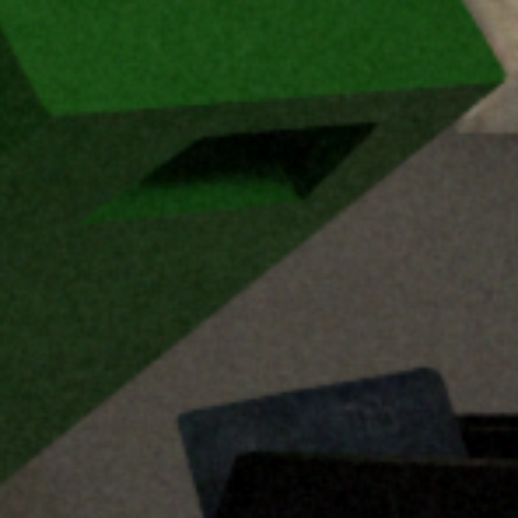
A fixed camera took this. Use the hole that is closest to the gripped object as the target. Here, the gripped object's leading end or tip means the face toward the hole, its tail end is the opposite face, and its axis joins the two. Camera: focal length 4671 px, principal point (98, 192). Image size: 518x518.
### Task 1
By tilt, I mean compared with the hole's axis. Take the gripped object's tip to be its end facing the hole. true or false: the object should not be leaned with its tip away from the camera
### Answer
false
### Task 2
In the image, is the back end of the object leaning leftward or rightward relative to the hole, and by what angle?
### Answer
Leftward, 15°
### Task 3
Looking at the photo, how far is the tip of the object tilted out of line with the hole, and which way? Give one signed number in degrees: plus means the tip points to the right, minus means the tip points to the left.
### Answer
15°
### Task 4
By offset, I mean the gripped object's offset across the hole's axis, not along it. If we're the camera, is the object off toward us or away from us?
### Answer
away from us
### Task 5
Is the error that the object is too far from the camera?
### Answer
Yes
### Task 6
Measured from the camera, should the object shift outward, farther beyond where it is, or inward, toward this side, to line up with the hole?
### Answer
Inward
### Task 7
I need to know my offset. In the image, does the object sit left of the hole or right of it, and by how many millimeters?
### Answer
Left of it, 3 mm
